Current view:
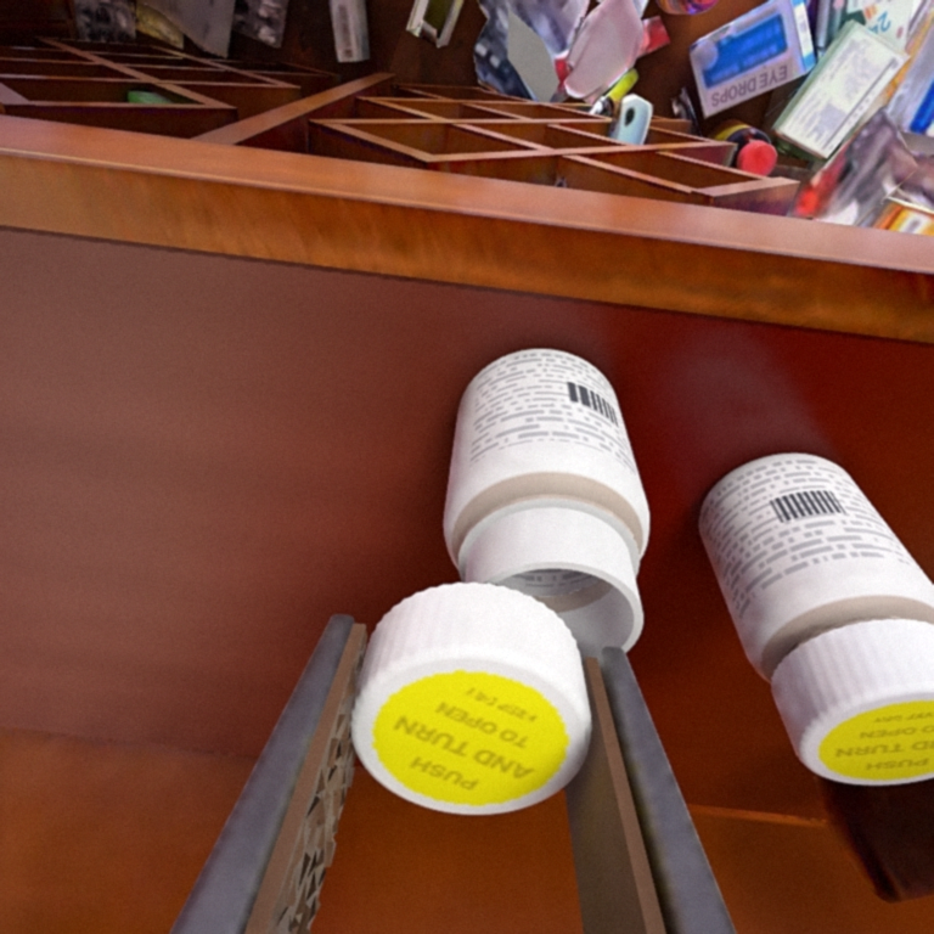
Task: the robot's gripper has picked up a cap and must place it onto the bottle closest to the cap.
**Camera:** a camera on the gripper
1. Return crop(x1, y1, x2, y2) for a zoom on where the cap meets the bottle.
crop(240, 440, 720, 920)
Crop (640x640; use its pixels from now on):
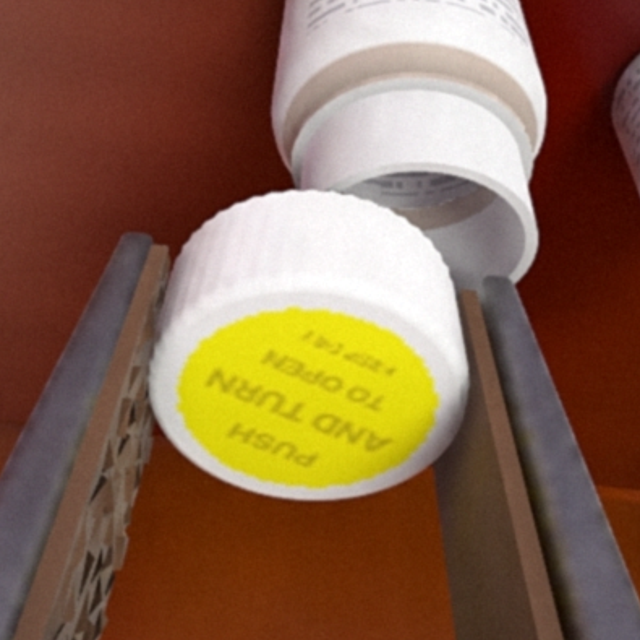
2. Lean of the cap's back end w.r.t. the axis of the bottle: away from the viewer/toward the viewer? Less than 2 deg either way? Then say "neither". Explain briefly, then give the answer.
If it were straight, the cap would be seen about 56° from end-on
It's seen about 46° from end-on
Its back end leans 56 - 46 = 10° toward the viewer, so its leading end points away from the viewer
Answer: Toward
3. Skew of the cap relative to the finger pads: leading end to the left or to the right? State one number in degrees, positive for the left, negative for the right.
0
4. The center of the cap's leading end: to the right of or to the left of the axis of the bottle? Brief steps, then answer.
Leading end at (310, 304), bottle at (415, 246)
Gap along the axis ≈ 4.7 mm
Pushed straight on, it lands at (312, 274)
Its miss has a component of 103.0 px to the left
Scale that way ≈ 7.53 px/mm
Offset = 103.0 / 7.53 = 13.7 mm
Answer: Left
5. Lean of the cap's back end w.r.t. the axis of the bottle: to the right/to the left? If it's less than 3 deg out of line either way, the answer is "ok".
ok
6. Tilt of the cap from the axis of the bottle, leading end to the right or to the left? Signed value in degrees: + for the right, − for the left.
-1
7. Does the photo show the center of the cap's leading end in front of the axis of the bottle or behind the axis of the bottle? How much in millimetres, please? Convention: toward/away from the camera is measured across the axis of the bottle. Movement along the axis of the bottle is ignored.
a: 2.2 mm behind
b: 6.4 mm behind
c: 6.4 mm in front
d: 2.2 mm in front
b
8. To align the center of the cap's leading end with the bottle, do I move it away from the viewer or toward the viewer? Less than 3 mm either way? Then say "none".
Toward
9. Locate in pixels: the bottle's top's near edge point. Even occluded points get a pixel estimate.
(420, 161)
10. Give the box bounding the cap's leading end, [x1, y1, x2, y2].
[168, 189, 454, 402]
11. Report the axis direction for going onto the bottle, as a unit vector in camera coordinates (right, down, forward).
[0.06, -0.60, 0.80]
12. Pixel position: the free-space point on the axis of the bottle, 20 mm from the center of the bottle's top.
(425, 396)
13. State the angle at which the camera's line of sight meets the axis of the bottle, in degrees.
52
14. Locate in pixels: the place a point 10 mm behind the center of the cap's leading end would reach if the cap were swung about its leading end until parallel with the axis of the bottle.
(306, 377)
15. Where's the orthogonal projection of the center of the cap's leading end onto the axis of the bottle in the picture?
(417, 276)
